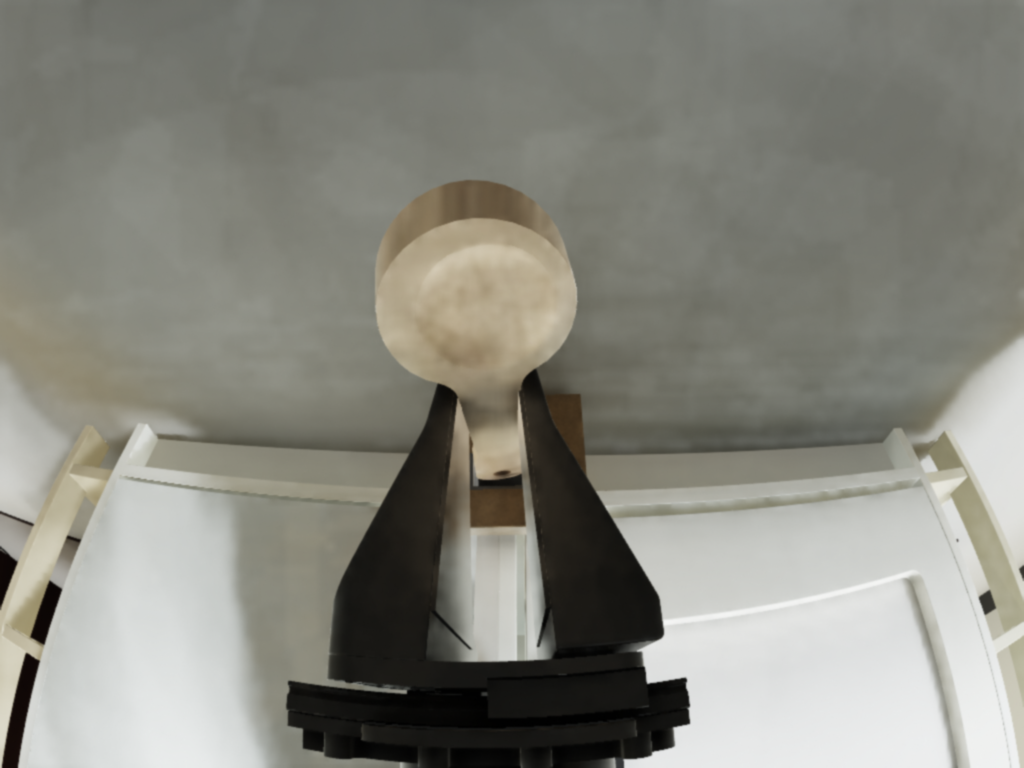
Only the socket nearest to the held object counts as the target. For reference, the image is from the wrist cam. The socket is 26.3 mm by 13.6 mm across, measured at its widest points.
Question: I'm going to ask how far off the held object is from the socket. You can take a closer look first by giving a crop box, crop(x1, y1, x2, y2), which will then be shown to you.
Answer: crop(460, 400, 590, 530)
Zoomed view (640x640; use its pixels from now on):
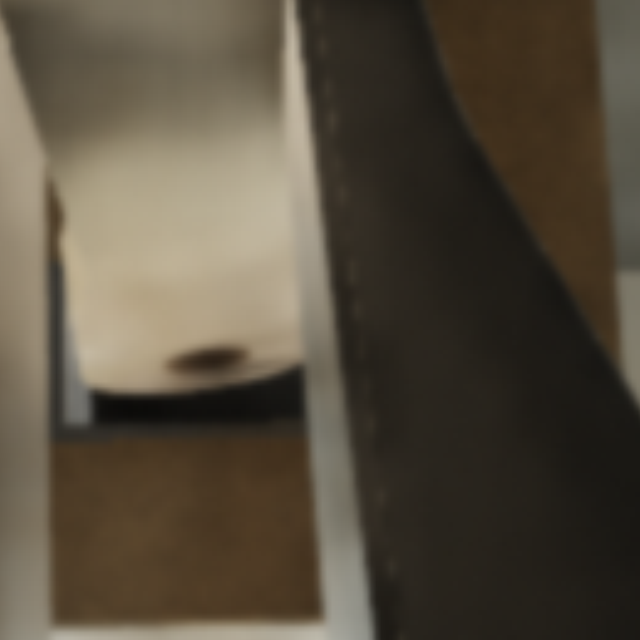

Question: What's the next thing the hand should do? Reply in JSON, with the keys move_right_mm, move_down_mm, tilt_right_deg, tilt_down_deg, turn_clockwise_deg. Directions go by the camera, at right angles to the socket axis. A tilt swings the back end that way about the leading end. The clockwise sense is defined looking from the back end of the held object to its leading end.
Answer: {"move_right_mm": 0.6, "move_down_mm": -0.8, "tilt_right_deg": 1, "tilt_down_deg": 0, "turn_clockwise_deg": 8}

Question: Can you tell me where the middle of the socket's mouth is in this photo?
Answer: (213, 346)

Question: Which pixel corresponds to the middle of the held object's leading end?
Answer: (205, 343)

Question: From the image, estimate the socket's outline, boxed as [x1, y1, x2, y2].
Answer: [64, 268, 366, 424]

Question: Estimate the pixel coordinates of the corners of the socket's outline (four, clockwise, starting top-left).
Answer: (64, 274), (361, 268), (366, 418), (64, 424)

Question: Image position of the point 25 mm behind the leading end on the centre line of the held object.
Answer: (191, 265)

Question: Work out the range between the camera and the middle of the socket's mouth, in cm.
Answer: 20.4 cm

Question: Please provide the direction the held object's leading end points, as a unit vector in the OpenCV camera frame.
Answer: [0.02, 0.41, 0.91]

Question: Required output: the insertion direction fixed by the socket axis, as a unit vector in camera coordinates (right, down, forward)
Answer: [0.01, 0.40, 0.92]

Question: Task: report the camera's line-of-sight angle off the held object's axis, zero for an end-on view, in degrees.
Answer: 13.7

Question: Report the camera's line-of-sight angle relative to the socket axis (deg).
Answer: 13.1

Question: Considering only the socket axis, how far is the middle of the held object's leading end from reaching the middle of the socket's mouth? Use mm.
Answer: Unclear when looking along the axis: probably 0 to 14 mm. A side view would help.

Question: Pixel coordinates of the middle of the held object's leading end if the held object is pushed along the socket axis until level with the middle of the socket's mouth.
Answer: (206, 355)
